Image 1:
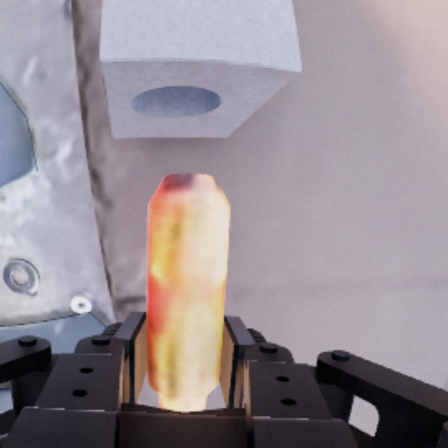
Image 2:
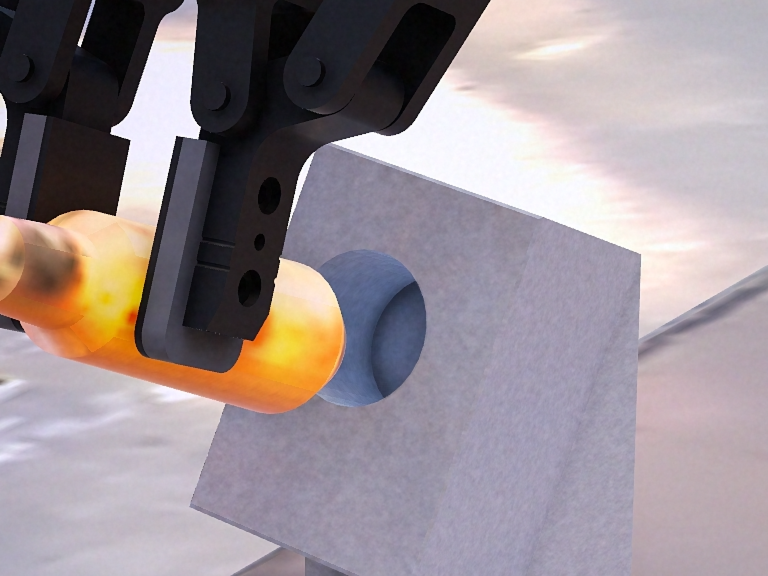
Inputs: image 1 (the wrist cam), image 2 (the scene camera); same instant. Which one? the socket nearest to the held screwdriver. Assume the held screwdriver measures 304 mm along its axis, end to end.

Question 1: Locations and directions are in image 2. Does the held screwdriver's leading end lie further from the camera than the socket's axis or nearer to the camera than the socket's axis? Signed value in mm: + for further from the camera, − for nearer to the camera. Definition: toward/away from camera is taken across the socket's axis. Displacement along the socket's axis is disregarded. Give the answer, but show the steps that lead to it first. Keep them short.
Image 2: leading end at (306, 344), socket at (357, 327)
Image 1: leading end at (190, 177), socket at (176, 103)
Let g be the gap along the axis, d the offset away from image 2's camera, and s the offset downward in image 2
s ≈ 5.5 mm
In image 2 it looks 8.5 mm out along the axis: 0.49 g + 0.87 d - 0.01 s = 8.5
In image 1 it looks 25.4 mm out along the axis: 0.94 g - 0.01 d + 0.35 s = 25.4
Solving: g = 24.9 mm, d = -4.2 mm
Answer: -4.2

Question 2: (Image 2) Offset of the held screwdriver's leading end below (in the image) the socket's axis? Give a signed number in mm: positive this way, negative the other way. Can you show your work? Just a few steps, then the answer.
Leading end at (306, 344), socket at (357, 327)
Gap along the axis ≈ 25.0 mm
Pushed straight in, it lands at (368, 359)
Its miss has a component of 28.1 px toward the bottom of the picture
Scale that way ≈ 5.09 px/mm
Offset = 28.1 / 5.09 = 5.5 mm
Answer: 5.5

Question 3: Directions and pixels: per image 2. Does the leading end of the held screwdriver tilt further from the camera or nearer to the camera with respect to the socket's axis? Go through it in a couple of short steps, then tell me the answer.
If it were straight, the held screwdriver would be seen about 30° from end-on
It's seen about 34° from end-on
Its tail end leans 34 - 30 = 4° further from the camera, so its leading end points nearer to the camera
Answer: nearer

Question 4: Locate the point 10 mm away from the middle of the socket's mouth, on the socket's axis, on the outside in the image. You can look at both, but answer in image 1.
(177, 131)

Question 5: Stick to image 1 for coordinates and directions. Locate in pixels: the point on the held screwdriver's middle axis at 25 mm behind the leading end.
(187, 250)

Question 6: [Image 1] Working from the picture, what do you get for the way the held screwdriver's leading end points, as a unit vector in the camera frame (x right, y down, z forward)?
[0.04, -0.99, -0.12]

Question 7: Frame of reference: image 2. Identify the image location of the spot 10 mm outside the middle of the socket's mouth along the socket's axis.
(333, 321)

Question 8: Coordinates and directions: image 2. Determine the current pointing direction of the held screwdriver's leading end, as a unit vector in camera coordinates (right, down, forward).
[0.53, 0.15, 0.84]

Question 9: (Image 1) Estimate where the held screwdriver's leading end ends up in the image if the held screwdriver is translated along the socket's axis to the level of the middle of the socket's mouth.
(187, 108)
